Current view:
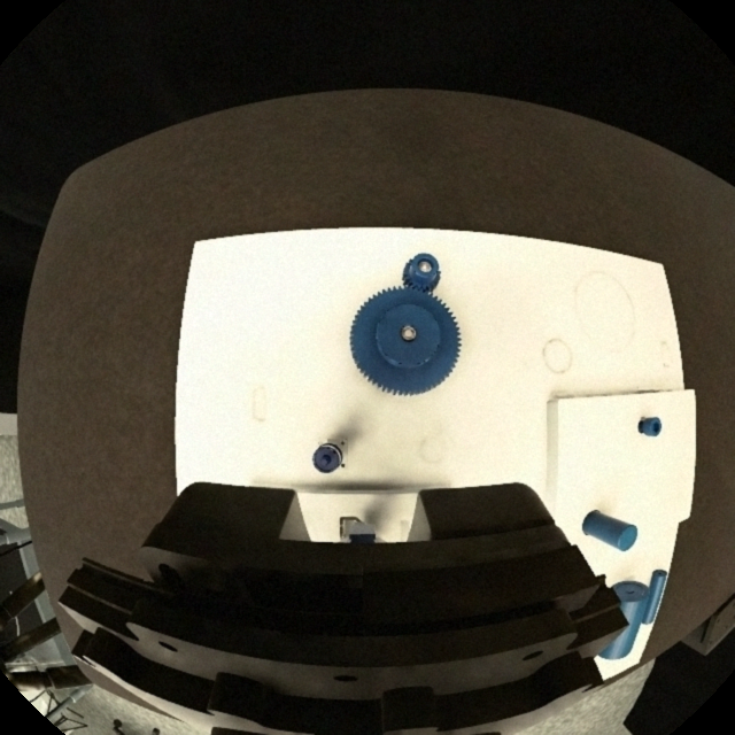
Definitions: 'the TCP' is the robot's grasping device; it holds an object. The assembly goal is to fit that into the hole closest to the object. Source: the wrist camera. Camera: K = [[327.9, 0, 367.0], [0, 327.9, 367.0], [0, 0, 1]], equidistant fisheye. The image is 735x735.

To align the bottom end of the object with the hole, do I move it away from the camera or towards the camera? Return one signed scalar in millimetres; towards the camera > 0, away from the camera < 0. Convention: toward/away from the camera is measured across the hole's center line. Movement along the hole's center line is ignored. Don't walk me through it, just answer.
-2
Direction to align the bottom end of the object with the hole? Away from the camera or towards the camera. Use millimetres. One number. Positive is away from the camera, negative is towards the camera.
2
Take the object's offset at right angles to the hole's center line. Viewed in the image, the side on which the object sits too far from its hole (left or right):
Right
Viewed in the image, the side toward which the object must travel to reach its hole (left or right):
Left
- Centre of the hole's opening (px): [352, 535]
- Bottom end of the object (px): [363, 536]
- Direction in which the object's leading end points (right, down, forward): [-0.01, 0.17, 0.99]
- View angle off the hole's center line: 21 deg
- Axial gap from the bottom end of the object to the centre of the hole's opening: 7 mm
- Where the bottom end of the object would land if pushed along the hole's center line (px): [363, 532]
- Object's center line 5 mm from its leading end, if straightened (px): [362, 540]
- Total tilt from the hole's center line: 2 deg
